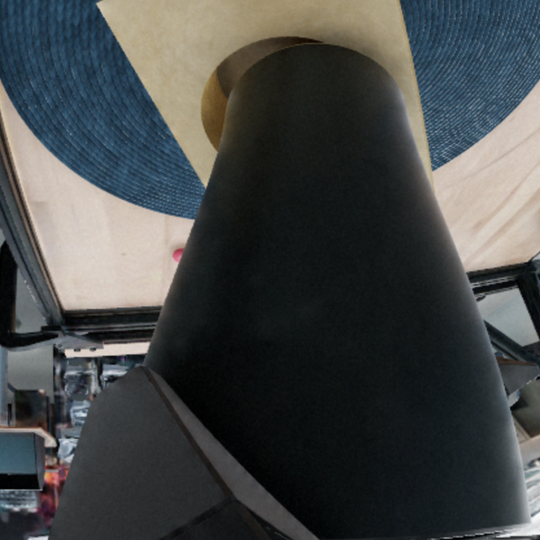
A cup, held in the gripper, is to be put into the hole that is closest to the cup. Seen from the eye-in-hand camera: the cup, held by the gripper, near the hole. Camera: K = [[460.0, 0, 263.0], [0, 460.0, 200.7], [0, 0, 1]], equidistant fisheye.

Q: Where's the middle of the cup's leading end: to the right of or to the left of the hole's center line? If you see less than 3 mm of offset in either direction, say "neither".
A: Right

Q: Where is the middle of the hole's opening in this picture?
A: (290,118)

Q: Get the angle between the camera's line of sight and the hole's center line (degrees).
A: 35 degrees

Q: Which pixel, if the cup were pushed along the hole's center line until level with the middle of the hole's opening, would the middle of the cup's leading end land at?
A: (316,117)

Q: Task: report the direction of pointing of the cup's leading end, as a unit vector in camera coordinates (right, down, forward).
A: [0.07, -0.71, 0.70]

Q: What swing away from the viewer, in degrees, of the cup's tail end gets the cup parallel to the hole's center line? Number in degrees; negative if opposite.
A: 0

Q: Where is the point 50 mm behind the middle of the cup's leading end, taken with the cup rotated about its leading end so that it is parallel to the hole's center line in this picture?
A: (317,229)

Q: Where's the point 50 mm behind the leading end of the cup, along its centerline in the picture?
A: (319,229)

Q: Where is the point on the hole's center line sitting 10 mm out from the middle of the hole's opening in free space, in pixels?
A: (289,135)

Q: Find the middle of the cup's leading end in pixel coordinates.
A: (316,119)
